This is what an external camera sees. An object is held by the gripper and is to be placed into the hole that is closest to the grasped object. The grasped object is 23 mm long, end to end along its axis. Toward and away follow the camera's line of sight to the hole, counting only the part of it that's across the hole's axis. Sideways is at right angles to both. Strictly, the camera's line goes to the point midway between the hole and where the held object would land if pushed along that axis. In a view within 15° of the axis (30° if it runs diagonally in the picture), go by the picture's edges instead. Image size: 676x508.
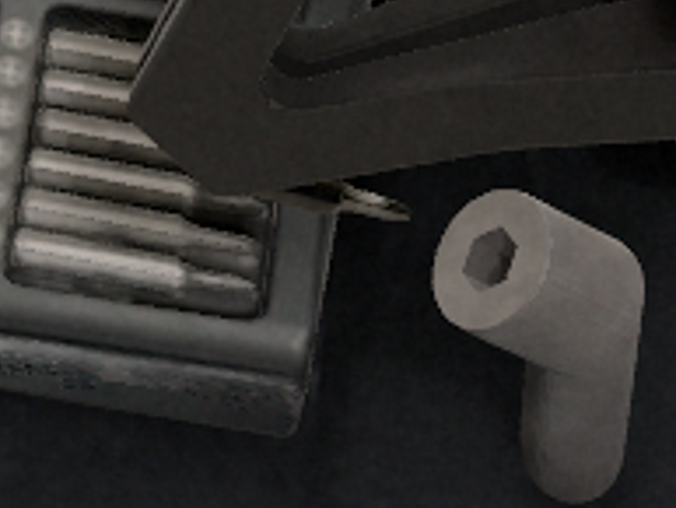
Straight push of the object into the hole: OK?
No. Swing the object's rear end 10° up in the image and 15° towards the camera, pivoting on its leading end. Shift the object 4.0 mm away from the camera. Then slide it straight in.
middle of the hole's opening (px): (489, 259)
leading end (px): (408, 215)
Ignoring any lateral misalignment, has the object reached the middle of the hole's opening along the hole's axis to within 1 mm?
no
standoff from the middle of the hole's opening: 18.0 mm
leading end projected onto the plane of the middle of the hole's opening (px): (514, 267)
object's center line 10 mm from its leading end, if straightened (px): (346, 184)
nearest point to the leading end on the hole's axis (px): (383, 207)
